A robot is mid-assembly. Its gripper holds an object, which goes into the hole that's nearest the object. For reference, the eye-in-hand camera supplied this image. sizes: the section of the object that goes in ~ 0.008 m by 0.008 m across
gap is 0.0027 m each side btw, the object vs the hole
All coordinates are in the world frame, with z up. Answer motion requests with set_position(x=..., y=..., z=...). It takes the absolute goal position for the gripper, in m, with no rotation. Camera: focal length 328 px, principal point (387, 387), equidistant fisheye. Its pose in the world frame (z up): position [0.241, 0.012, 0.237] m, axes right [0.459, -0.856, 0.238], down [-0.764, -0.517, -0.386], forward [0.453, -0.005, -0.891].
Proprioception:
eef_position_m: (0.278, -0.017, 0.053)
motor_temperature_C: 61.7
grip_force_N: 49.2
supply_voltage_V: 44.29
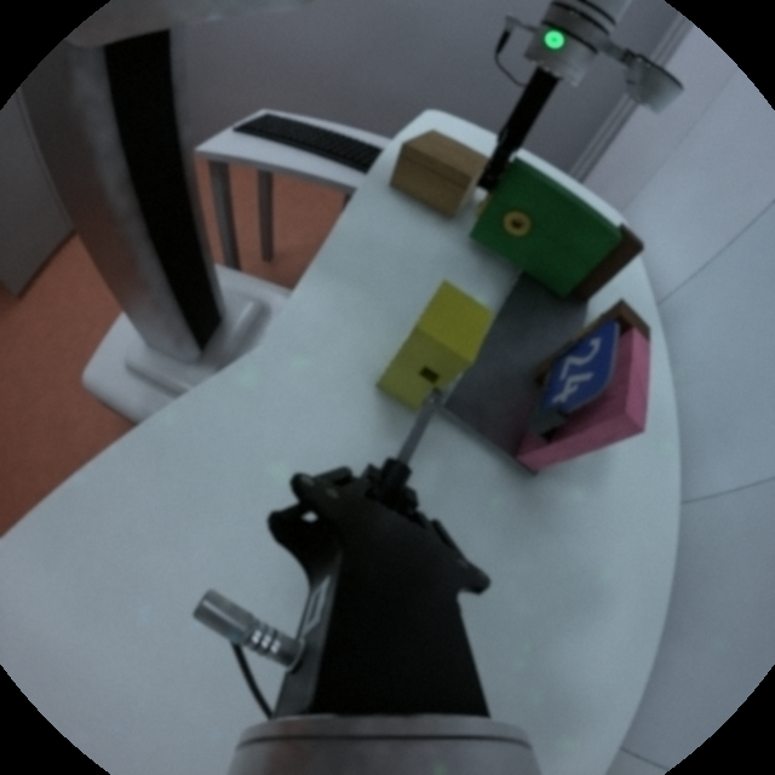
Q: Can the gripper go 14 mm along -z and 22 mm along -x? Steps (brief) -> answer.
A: Now at (0.278, -0.017, 0.053)
Move by (-0.022, 0.000, -0.014)
x: 0.278 - 0.022 = 0.256
y: -0.017 + 0.000 = -0.017
z: 0.053 - 0.014 = 0.039
So: set_position(x=0.256, y=-0.017, z=0.039)
